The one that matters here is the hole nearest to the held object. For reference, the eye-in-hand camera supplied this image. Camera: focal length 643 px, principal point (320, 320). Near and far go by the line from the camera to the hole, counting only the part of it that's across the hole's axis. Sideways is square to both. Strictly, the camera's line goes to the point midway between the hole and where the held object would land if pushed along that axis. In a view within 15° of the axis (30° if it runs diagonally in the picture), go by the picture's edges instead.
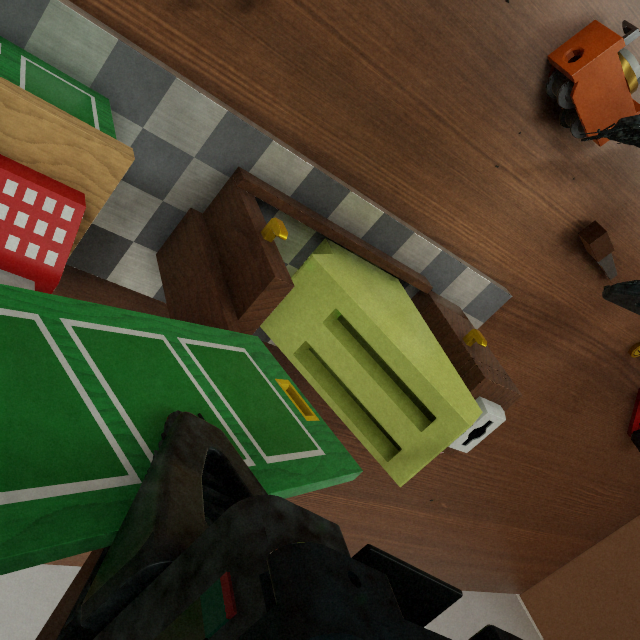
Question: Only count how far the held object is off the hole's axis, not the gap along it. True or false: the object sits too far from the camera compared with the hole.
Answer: True

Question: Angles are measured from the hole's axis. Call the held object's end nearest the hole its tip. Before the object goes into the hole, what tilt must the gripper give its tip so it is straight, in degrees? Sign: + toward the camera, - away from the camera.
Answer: +6°

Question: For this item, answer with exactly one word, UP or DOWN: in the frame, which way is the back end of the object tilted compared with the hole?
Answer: UP
